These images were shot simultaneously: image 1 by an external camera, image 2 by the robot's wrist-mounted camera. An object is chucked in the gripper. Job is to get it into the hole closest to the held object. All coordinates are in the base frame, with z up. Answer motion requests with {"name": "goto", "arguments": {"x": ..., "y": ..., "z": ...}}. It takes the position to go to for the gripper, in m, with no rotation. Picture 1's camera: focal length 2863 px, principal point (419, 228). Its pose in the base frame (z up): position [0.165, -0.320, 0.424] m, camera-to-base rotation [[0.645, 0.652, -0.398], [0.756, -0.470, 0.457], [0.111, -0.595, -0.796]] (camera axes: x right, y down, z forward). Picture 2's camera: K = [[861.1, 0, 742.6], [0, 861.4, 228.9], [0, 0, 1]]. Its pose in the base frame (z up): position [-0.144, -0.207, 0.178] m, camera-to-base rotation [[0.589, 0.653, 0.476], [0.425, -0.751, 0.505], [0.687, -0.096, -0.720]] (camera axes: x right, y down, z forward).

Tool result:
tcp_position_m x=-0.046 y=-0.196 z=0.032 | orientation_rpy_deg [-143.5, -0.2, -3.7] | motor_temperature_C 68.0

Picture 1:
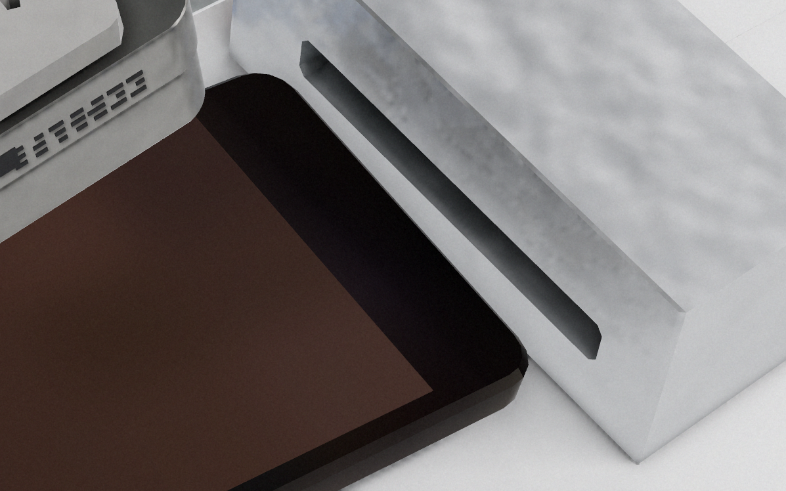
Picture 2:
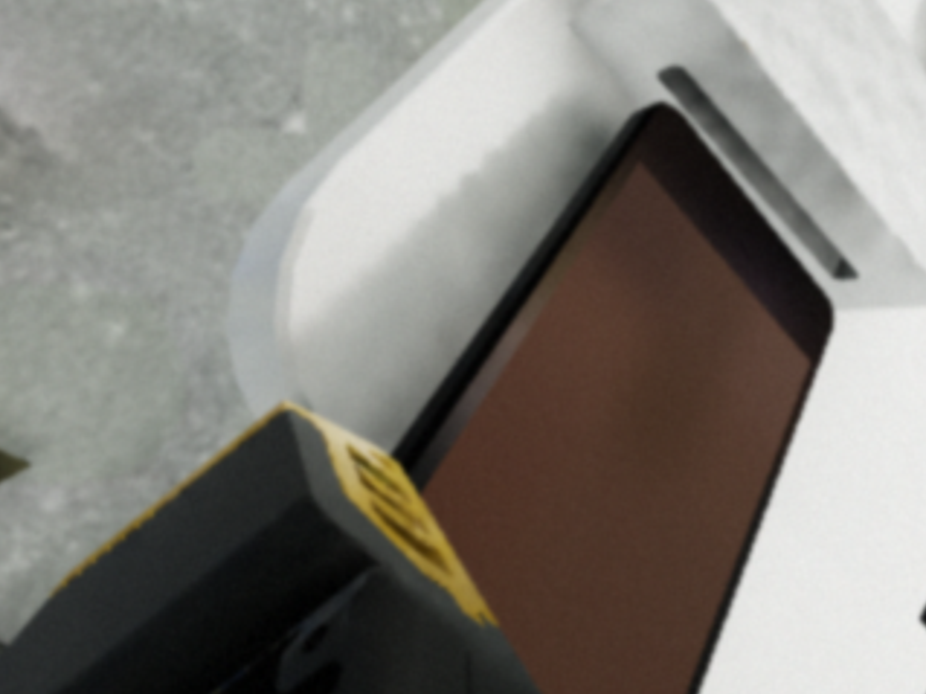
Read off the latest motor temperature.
68.0 C
